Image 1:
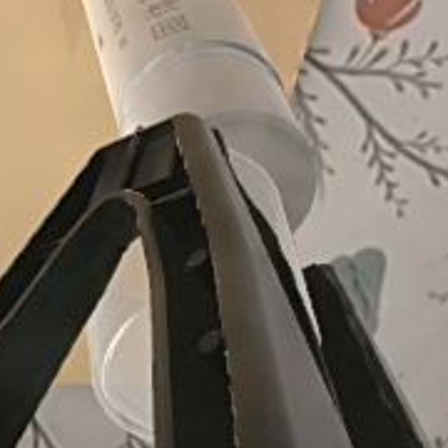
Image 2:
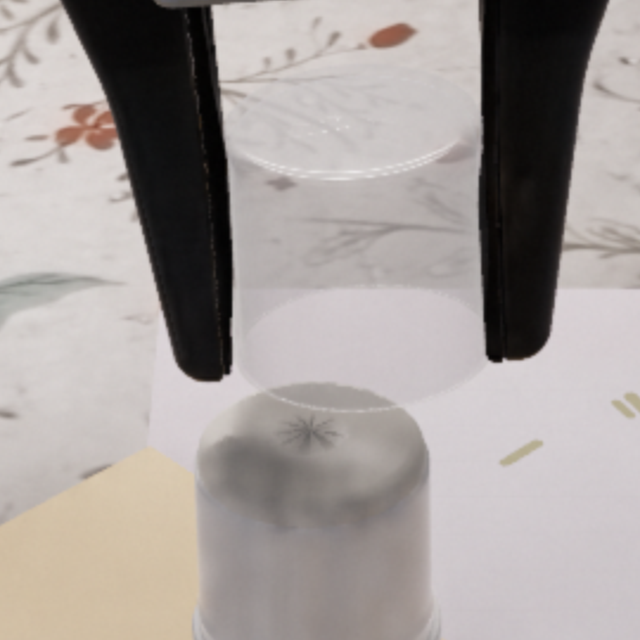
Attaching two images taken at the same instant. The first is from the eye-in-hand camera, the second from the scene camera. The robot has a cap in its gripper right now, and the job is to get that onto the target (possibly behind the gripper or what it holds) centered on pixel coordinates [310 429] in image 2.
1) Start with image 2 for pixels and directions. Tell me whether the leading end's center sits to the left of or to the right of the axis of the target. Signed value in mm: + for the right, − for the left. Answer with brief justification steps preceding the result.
Leading end at (364,346), target at (310,429)
Gap along the axis ≈ 5.0 mm
Pushed straight on, it lands at (365,388)
Its miss has a component of 56.0 px to the right
Scale that way ≈ 10.11 px/mm
Offset = 56.0 / 10.11 = 5.5 mm
So: 5.5
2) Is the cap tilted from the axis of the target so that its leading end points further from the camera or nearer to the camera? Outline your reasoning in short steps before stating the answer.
Leading end at (364,346)
20 mm back along its center line: (353,167)
If it were straight, that would be at (361,176)
The difference has a component of 10.3 px further from the camera
At about 5.59 px/mm, that's 10.3 / 5.59 = 1.8 mm
Its back end leans asin(1.8 / 20) = 5° that way, so its leading end points nearer to the camera
So: nearer
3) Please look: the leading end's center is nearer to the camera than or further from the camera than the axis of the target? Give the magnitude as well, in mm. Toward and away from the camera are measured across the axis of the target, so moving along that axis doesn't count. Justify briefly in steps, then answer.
Image 2: leading end at (364,346), target at (310,429)
Image 1: leading end at (181,226), target at (240,202)
Let g be the gap along the axis, d the offset away from image 2's camera, and s the offset to the right in image 2
s ≈ 5.5 mm
In image 2 it looks 8.1 mm out along the axis: 0.81 g + 0.58 d = 8.1
In image 1 it looks -8.0 mm across the axis (right is positive): -0.97 d - 0.25 s = -8.0
Solving: g = 5.1 mm, d = 6.8 mm
So: further, 6.8 mm
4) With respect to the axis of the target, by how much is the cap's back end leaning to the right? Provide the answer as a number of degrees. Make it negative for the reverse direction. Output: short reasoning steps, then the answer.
Leading end at (364,346)
20 mm back along its center line: (353,167)
If it were straight, that would be at (361,176)
The difference has a component of 7.2 px to the left
At about 10.38 px/mm, that's 7.2 / 10.38 = 0.7 mm
Its back end leans asin(0.7 / 20) = 2° that way, so its leading end points to the right
So: -2
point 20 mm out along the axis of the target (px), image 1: (277,293)
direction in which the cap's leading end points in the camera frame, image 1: [-0.21, -0.57, 0.80]
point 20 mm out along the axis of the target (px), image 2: (305,261)
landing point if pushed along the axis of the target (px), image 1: (174,205)
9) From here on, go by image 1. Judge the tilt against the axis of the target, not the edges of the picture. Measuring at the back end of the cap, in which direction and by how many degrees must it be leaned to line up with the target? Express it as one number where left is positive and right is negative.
-4°
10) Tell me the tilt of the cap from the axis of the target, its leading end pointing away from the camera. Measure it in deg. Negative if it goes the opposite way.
-3
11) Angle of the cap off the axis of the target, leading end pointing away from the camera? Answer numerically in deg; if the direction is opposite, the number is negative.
-3
